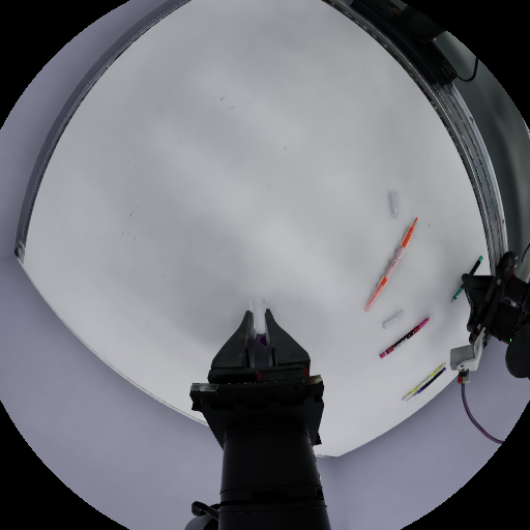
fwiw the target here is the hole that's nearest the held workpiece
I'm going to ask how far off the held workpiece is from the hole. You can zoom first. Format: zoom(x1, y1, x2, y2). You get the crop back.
zoom(210, 270, 320, 380)
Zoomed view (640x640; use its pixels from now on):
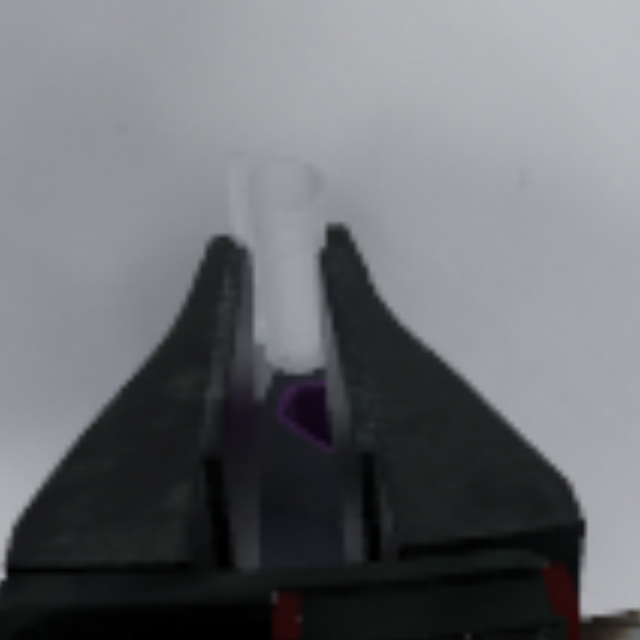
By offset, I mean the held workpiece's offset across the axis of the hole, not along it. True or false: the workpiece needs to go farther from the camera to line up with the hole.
False
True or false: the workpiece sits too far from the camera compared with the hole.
True
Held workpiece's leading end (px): [289, 345]
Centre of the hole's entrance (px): [335, 413]
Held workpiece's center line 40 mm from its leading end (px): [273, 180]
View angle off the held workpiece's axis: 38°
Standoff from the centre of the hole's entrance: 18.6 mm
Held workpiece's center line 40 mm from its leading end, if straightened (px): [275, 179]
